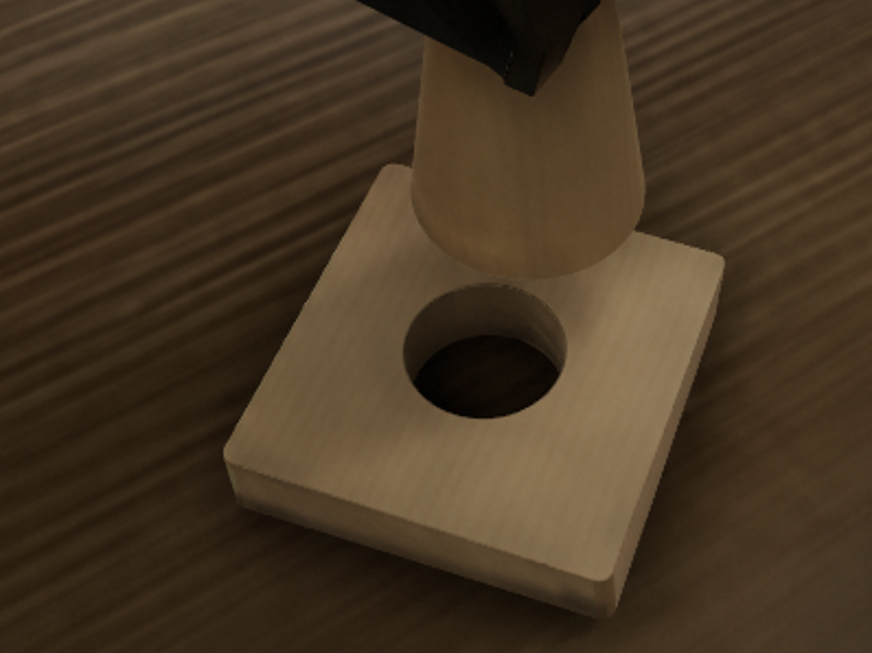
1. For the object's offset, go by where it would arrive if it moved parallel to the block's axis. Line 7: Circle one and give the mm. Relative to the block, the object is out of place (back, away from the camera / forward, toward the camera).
Back, away from the camera, 9.1 mm

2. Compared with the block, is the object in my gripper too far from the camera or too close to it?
It's too far from the camera.

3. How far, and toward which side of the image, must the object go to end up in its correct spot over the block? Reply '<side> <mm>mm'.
left 5.3mm

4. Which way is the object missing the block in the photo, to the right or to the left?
It's missing it to the right.
